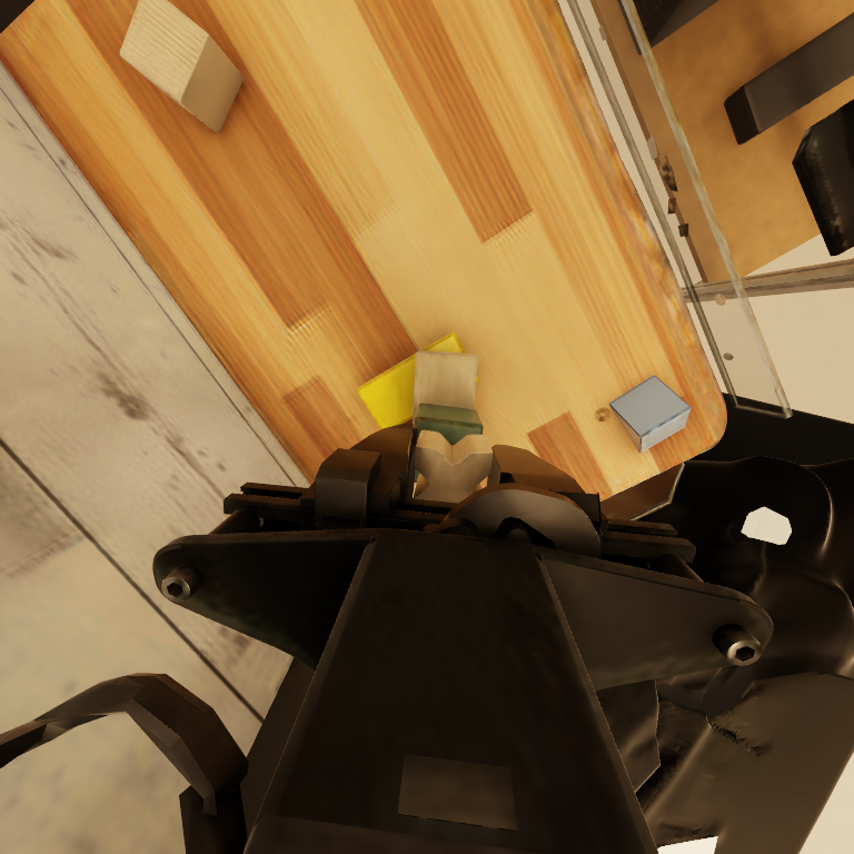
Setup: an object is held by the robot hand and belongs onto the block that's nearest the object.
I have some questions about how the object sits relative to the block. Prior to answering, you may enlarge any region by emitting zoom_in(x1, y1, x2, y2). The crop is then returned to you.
zoom_in(360, 370, 520, 530)
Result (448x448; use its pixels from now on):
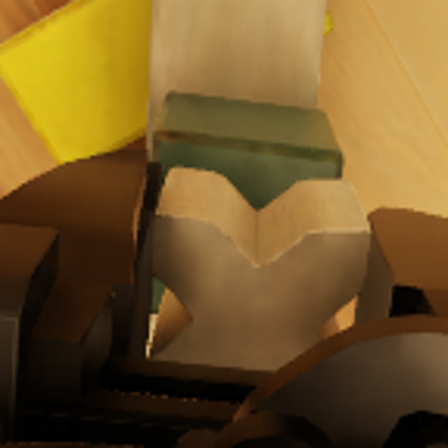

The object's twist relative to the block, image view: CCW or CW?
CCW

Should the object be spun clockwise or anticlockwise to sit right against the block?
clockwise

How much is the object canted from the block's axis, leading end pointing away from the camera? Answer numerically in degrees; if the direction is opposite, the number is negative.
+4

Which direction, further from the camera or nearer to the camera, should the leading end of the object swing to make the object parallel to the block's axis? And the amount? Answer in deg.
4° nearer

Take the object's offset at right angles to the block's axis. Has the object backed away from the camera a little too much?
No

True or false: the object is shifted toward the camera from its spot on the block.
True

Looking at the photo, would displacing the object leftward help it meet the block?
Yes
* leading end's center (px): (252, 260)
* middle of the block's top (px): (236, 236)
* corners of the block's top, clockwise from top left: (151, 129), (347, 154), (316, 339), (131, 314)
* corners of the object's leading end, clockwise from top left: (169, 163), (353, 179), (332, 354), (155, 337)
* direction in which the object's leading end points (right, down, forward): [0.06, -0.21, 0.98]
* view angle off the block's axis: 20°
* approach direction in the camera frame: [0.05, -0.27, 0.96]
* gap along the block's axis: 15.3 mm
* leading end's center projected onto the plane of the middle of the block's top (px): (251, 222)
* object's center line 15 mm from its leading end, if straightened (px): (253, 305)
